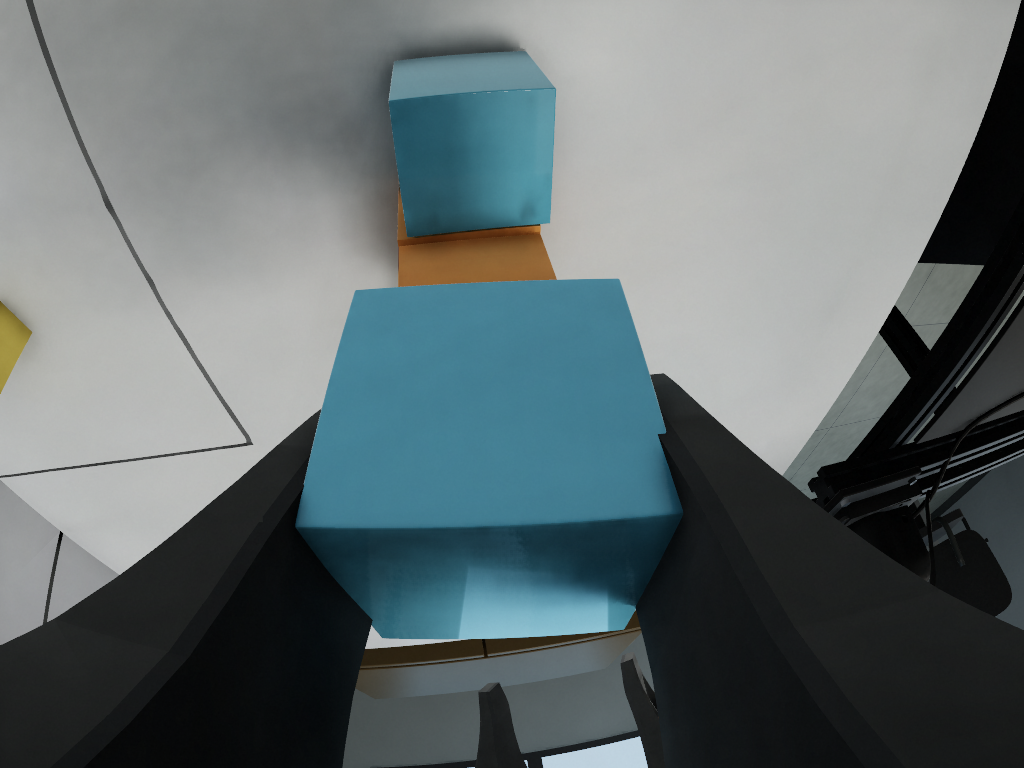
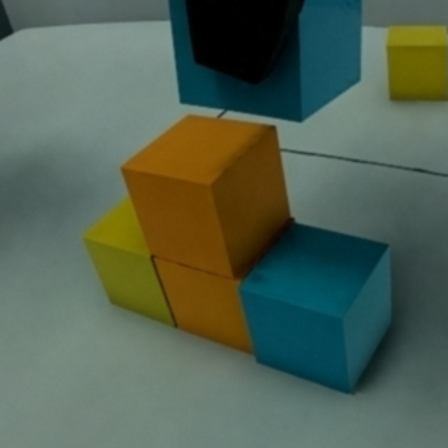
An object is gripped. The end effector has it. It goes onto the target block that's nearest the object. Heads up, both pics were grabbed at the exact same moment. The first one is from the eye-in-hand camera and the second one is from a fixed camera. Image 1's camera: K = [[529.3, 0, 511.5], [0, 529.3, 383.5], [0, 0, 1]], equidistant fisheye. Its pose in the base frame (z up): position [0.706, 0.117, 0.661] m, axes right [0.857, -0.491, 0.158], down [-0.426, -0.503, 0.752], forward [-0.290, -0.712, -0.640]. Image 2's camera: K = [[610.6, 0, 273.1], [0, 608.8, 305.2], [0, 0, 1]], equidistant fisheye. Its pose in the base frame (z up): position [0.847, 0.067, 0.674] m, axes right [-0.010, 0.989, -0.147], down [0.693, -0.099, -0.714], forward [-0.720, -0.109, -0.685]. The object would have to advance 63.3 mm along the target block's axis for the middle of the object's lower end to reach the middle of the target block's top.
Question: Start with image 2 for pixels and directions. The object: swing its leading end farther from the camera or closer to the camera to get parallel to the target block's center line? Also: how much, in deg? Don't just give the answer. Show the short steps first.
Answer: If it were straight, the object would be seen about 67° from end-on
It's seen about 71° from end-on
Its rear end leans 71 - 67 = 4° farther from the camera, so its leading end points closer to the camera
Answer: 4° farther
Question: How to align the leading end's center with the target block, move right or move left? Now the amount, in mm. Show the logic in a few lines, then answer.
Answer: Leading end at [273, 90], target block at [315, 265]
Gap along the axis ≈ 63.3 mm
Pushed straight on, it lands at [299, 251]
Its miss has a component of 13.8 px left
Scale that way ≈ 2.83 px/mm
Offset = 13.8 / 2.83 = 4.9 mm
Answer: 4.9 mm right
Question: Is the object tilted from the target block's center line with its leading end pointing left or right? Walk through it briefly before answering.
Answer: Leading end at [273, 90]
10 mm back along its center line: [271, 59]
If it were straight, that would be at [268, 60]
The difference has a component of 3.7 px right
At about 3.43 px/mm, that's 3.7 / 3.43 = 1.1 mm
Its rear end leans asin(1.1 / 10) = 6° that way, so its leading end points left
Answer: left
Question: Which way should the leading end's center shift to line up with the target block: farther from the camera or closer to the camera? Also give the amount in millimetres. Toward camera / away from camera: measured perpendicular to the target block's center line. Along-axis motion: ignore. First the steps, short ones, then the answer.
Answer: Image 2: leading end at [273, 90], target block at [315, 265]
Image 1: leading end at [492, 375], target block at [476, 165]
Let g be the gap along the axis, d the offset away from image 2's camera, and s the offset to the right in image 2
s ≈ -4.9 mm
In image 2 it looks 53.8 mm out along the axis: 0.76 g + 0.64 d + 0.01 s = 53.8
In image 1 it looks -5.9 mm across the axis (right is positive): -0.92 d - 0.39 s = -5.9
Solving: g = 63.7 mm, d = 8.5 mm
Answer: 8.5 mm closer
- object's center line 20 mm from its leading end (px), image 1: [494, 472]
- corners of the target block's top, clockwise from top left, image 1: [387, 100], [557, 87], [551, 224], [406, 238]
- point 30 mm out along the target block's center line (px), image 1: [491, 226]
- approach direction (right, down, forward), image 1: [-0.16, -0.75, 0.64]
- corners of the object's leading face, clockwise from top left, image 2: [179, 103], [251, 65], [361, 80], [301, 123]
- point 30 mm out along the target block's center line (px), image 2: [305, 193]
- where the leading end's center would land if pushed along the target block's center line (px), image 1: [460, 196]
